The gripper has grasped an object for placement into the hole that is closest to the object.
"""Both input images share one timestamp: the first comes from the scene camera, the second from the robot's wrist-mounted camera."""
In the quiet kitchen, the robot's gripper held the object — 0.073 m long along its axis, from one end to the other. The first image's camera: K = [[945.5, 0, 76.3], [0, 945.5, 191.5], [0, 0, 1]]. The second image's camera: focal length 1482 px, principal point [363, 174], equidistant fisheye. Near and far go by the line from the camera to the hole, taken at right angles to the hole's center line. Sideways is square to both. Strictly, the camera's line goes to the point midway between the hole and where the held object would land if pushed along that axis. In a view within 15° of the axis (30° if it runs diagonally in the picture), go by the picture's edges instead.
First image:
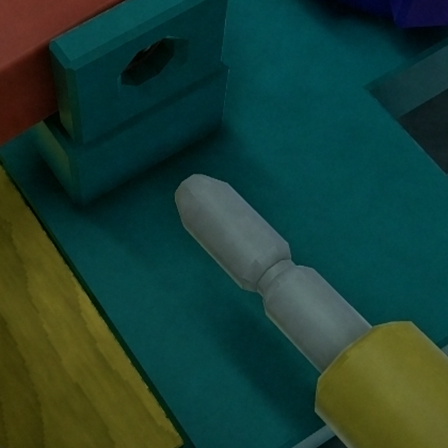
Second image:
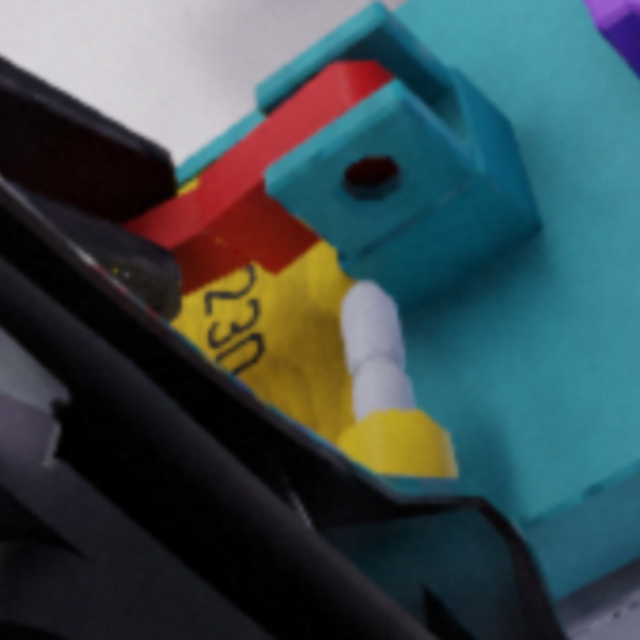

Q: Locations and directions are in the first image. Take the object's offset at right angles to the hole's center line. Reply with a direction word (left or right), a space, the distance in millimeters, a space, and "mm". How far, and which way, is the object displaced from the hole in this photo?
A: left 6 mm
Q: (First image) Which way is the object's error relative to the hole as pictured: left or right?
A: Left
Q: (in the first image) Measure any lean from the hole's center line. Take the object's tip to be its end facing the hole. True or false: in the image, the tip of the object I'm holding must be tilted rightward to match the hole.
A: True
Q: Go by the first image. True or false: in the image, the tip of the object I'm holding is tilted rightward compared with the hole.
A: False
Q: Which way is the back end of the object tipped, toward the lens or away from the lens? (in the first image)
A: Toward the lens
